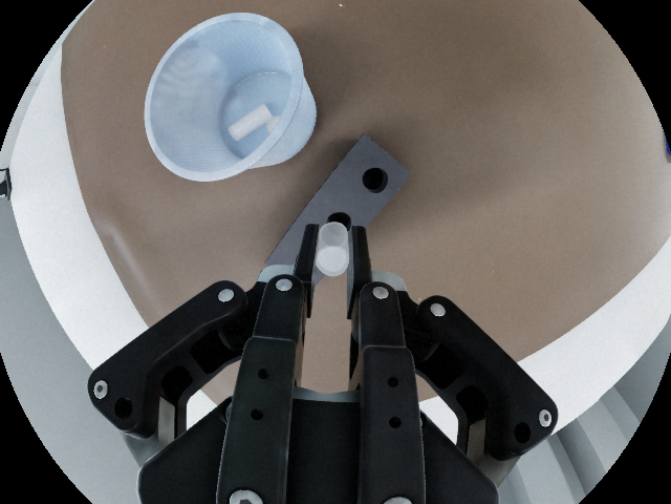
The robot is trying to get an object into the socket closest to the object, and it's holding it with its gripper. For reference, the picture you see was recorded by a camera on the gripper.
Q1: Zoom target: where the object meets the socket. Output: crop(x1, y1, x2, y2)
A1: crop(280, 190, 390, 300)
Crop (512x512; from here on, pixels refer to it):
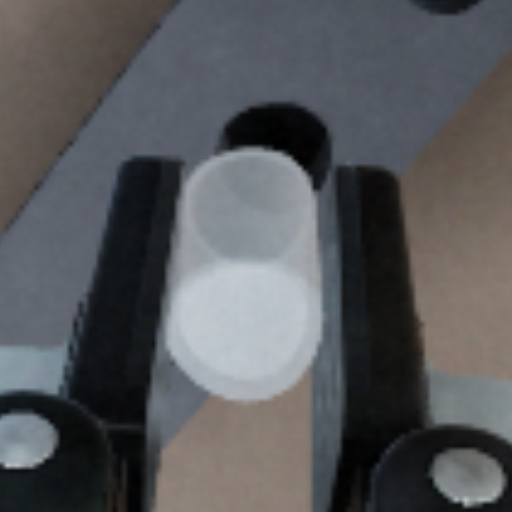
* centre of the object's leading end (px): (248, 210)
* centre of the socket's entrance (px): (275, 157)
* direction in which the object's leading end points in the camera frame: [0.01, -0.38, 0.93]
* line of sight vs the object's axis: 18 deg
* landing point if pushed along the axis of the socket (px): (258, 131)

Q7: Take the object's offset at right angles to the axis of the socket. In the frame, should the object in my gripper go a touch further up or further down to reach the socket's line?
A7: down

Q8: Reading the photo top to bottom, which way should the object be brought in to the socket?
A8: Toward the bottom

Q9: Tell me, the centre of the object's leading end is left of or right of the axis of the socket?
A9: left

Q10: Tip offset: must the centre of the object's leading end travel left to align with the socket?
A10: no
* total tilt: 1 deg
